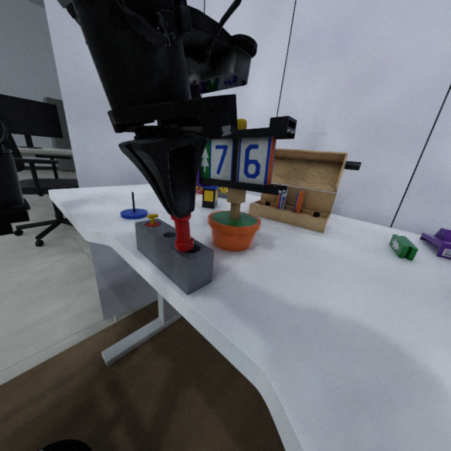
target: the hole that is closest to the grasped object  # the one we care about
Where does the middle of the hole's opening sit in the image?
[191, 248]
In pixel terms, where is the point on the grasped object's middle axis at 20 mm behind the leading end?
[183, 231]
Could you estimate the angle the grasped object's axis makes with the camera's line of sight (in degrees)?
57.6
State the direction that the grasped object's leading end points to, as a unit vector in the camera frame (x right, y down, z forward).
[0.01, 0.89, 0.45]
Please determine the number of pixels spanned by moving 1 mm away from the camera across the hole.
0.4
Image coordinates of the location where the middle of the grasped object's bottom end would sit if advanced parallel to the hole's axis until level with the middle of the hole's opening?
[185, 250]
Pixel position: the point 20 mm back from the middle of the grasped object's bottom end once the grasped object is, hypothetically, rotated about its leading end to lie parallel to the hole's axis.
[185, 230]
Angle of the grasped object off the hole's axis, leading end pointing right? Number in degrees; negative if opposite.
6.2
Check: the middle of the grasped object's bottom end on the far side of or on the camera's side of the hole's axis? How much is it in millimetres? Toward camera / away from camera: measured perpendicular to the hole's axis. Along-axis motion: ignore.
Unclear from this view: somewhere between 7 mm to the camera's side and 4 mm to the far side. A closer look or another angle would help.
